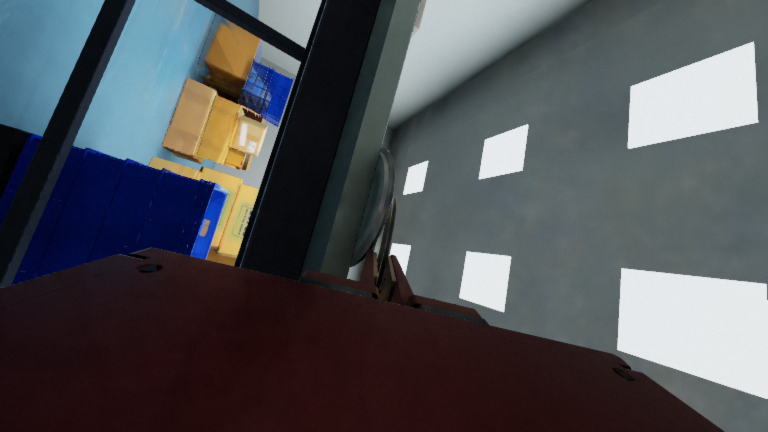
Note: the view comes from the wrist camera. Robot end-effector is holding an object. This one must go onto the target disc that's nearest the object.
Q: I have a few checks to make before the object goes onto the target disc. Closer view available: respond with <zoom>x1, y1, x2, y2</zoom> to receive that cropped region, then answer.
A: <zoom>170, 42, 560, 432</zoom>
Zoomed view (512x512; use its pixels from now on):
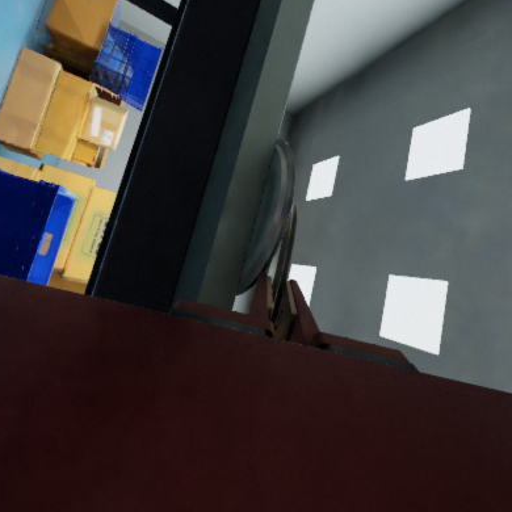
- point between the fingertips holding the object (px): (272, 299)
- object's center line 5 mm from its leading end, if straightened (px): (273, 277)

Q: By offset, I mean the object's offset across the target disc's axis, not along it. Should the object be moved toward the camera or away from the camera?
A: away from the camera

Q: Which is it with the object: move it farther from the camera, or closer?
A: Move it farther from the camera, 3.5 mm.
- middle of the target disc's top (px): (250, 215)

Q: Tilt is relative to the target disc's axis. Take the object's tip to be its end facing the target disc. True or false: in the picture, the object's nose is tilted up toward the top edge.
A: False
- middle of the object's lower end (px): (266, 276)

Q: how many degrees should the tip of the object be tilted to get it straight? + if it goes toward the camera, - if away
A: +23°

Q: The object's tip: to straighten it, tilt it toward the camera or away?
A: Toward, by 23°.
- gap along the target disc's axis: 19.7 mm
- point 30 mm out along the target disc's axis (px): (292, 229)
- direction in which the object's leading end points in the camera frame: [-0.96, -0.25, -0.09]
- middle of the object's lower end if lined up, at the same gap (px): (278, 225)
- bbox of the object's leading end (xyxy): [248, 207, 286, 350]
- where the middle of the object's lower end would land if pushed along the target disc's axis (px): (237, 268)
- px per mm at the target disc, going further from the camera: 0.7
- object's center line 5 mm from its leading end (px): (274, 278)
